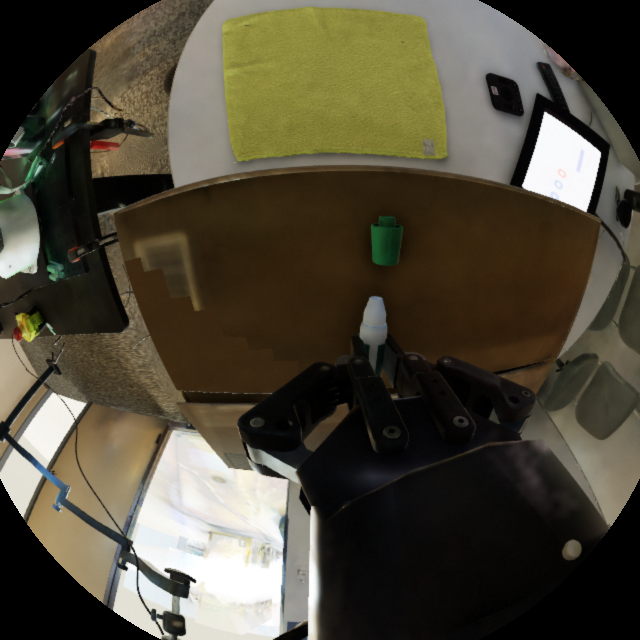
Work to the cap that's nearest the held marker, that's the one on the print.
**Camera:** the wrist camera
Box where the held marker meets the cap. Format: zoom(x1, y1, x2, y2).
zoom(310, 250, 440, 380)
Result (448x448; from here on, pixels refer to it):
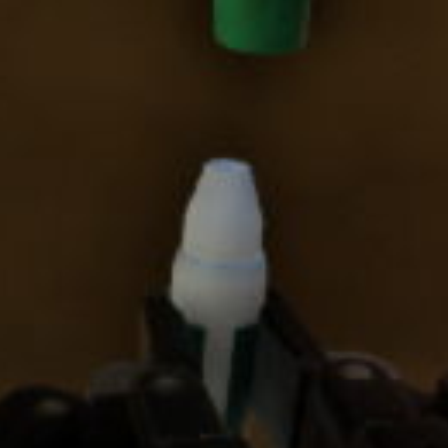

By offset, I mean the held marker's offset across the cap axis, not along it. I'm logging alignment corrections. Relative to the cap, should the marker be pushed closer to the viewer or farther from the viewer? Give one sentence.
It should be pushed farther from the viewer.

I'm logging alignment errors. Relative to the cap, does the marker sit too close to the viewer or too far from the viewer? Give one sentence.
It sits too close to the viewer.
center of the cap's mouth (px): [259, 40]
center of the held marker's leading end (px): [227, 165]
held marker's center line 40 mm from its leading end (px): [211, 361]
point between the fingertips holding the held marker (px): [207, 335]
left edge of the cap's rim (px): [219, 37]
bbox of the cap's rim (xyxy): [219, 29, 299, 52]
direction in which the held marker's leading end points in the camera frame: [0.00, -0.93, -0.36]
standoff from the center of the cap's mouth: 21.1 mm
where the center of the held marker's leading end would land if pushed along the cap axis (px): [234, 54]
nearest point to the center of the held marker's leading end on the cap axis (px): [252, 146]
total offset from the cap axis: 10.3 mm
